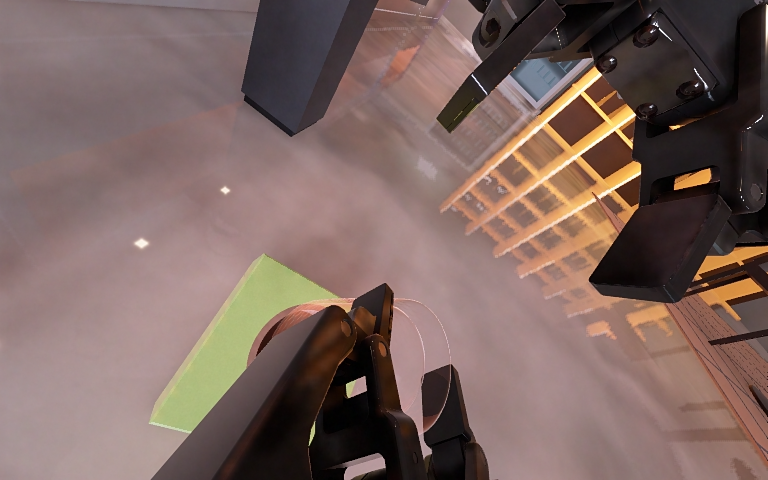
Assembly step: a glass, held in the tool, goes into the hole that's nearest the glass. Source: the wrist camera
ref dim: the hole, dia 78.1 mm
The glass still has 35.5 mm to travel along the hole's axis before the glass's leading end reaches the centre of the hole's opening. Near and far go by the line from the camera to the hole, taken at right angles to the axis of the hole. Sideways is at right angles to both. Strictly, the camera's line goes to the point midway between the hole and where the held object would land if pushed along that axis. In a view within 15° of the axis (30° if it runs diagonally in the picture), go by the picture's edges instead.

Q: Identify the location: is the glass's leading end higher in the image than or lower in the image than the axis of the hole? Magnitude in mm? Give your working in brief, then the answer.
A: Leading end at [319, 353], hole at [305, 358]
Gap along the axis ≈ 35.5 mm
Pushed straight in, it lands at [303, 348]
Its miss has a component of 8.4 px toward the top of the picture
Scale that way ≈ 1.34 px/mm
Offset = 8.4 / 1.34 = 6.3 mm
Answer: higher, 6.3 mm

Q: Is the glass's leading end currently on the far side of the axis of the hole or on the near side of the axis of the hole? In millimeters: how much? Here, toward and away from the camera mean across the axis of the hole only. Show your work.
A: Leading end at [319, 353], hole at [305, 358]
Gap along the axis ≈ 35.5 mm
Pushed straight in, it lands at [303, 348]
Its miss has a component of 5.8 px to the near side
Scale that way ≈ 1.11 px/mm
Offset = 5.8 / 1.11 = 5.2 mm
Answer: near side, 5.2 mm

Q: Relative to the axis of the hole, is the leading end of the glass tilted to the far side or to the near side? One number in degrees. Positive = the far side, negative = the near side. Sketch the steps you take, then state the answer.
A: Leading end at [319, 353]
50 mm back along its center line: [361, 357]
If it were straight, that would be at [353, 364]
The difference has a component of 5.7 px to the far side
At about 1.43 px/mm, that's 5.7 / 1.43 = 4.0 mm
Its tail end leans asin(4.0 / 50) = 5° that way, so its leading end points to the near side
Answer: -5

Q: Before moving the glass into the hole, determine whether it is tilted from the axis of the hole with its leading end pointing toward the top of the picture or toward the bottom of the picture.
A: down

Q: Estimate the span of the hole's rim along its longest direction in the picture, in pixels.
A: 107 px

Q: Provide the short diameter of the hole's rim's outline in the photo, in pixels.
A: 87 px

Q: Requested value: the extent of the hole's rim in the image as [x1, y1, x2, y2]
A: [254, 310, 346, 412]

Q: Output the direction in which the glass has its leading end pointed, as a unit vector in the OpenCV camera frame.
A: [-0.68, 0.26, 0.69]
